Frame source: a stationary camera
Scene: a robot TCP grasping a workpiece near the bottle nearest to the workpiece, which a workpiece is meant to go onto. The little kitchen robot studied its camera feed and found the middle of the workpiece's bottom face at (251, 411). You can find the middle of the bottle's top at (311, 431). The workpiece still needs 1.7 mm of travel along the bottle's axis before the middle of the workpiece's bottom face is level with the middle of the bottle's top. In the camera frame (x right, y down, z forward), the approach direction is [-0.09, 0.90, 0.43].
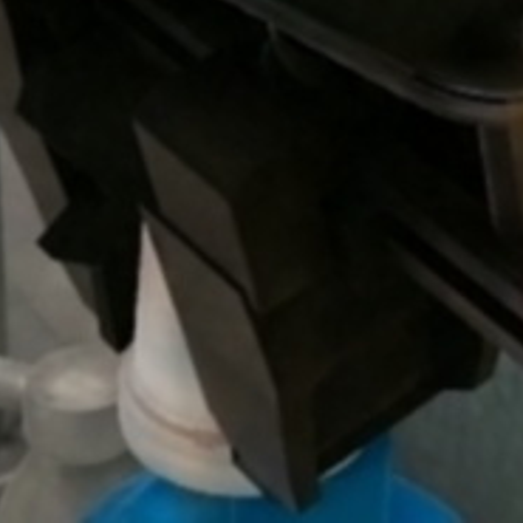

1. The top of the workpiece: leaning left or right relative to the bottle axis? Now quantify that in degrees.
Left, 1°
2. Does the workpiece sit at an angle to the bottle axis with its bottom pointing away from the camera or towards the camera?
Away
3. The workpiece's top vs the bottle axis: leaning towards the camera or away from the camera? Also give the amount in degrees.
Towards, 3°
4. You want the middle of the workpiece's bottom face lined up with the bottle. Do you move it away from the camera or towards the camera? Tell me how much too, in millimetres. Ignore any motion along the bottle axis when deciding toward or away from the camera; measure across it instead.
Towards, 1.0 mm
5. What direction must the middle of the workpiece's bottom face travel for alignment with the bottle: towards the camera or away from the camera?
Towards
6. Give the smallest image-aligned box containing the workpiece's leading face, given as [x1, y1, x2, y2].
[120, 330, 380, 500]
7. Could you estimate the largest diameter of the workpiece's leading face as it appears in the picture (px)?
260 px
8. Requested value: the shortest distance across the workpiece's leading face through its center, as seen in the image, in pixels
168 px
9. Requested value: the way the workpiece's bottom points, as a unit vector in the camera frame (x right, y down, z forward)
[-0.07, 0.87, 0.49]
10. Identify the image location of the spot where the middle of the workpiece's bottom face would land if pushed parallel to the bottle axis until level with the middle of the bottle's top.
(250, 425)
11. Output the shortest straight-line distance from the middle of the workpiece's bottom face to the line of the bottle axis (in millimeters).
6.0 mm
